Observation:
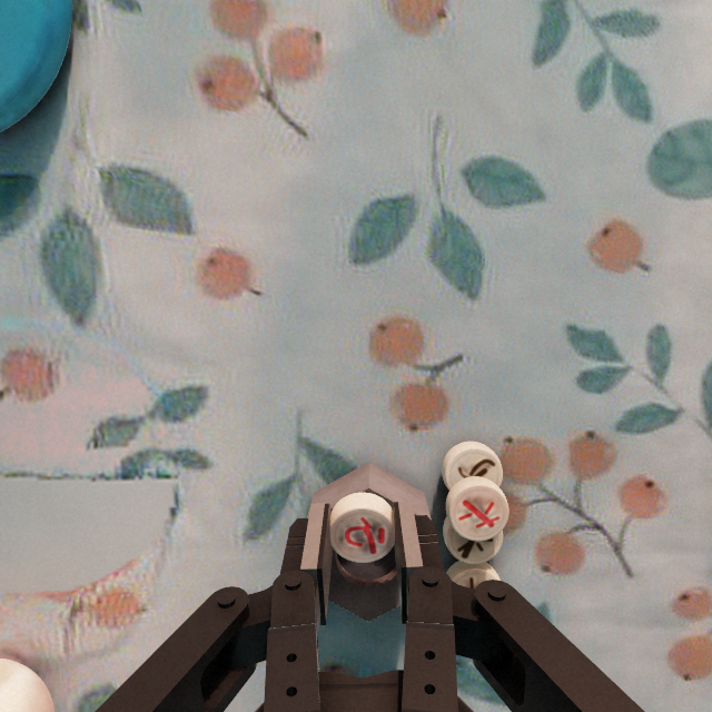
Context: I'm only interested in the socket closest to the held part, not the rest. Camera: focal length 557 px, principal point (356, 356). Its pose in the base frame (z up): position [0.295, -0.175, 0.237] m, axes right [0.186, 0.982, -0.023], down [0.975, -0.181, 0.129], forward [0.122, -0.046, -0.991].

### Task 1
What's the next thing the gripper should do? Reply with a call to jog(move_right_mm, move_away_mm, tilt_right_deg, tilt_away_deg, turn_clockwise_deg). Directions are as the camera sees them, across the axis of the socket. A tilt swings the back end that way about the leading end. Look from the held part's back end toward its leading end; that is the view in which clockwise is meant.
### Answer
jog(2.6, 17.3, -1, -12, 0)

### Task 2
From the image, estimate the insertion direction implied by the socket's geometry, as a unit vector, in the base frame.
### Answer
[0.00, 0.00, -1.00]

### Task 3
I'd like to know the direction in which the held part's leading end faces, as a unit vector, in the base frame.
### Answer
[-0.21, 0.03, -0.98]

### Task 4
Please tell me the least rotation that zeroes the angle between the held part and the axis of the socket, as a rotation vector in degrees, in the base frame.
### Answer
[-2, -12, 0]

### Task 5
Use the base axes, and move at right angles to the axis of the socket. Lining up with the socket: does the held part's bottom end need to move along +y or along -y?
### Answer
-y

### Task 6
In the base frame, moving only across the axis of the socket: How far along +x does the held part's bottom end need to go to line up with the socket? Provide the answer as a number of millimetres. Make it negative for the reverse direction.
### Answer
17.5
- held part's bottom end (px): (362, 519)
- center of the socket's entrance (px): (368, 556)
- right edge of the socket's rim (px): (402, 556)
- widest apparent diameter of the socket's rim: 67 px
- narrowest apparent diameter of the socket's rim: 63 px
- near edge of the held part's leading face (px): (362, 491)
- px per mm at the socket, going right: 2.6
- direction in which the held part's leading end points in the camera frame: [0.01, -0.34, 0.94]
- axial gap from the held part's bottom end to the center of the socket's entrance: 5.1 mm
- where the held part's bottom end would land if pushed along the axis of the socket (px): (362, 513)
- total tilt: 12°
